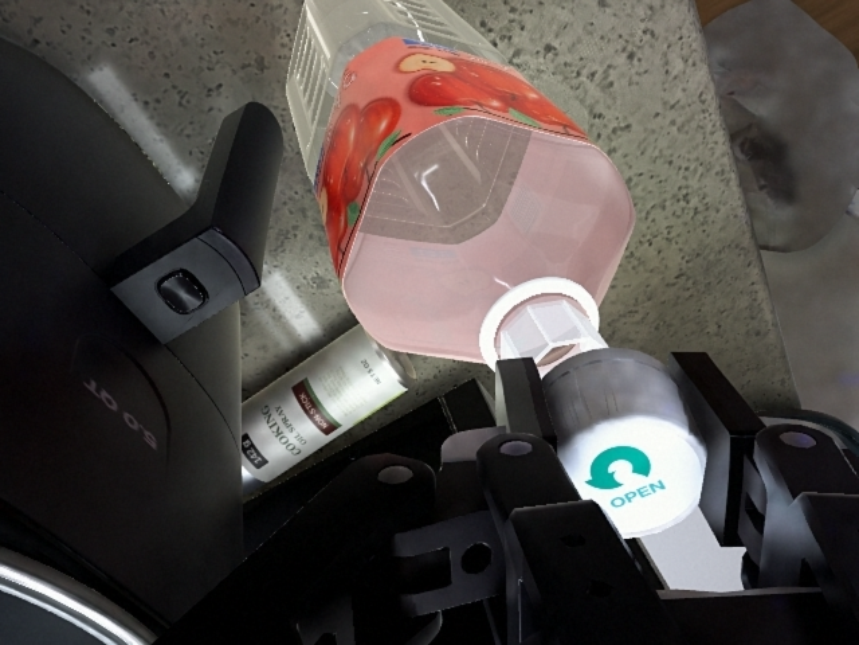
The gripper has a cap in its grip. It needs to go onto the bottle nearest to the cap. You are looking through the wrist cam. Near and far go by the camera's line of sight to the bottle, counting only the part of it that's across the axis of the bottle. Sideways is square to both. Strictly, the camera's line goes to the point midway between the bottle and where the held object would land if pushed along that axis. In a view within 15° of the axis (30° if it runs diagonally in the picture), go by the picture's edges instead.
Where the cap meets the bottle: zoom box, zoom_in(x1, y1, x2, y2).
zoom_in(330, 60, 780, 510)
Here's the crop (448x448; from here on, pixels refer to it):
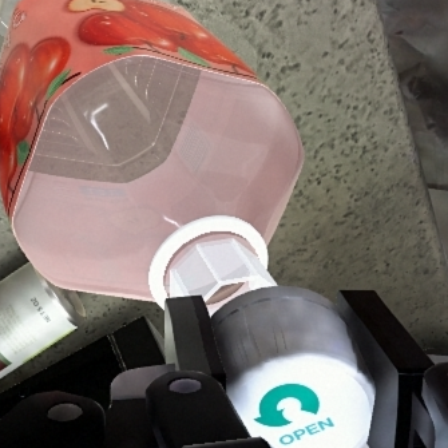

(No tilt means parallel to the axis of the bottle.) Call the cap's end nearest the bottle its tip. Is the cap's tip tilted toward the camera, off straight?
No.

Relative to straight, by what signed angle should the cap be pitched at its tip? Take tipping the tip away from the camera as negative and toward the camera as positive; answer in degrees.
+9°

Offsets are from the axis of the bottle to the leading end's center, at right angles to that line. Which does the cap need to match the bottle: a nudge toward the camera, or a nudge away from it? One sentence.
It needs a nudge away from the camera.

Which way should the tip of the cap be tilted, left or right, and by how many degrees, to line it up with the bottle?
Left, 11 degrees
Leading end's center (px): x=273, y=350
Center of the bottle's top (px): x=236, y=317
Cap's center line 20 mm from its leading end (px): x=292, y=416
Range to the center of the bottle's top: 19.9 cm
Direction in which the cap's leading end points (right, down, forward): [0.01, -0.51, 0.86]

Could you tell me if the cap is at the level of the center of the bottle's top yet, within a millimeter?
No
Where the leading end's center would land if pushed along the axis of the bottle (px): x=221, y=271
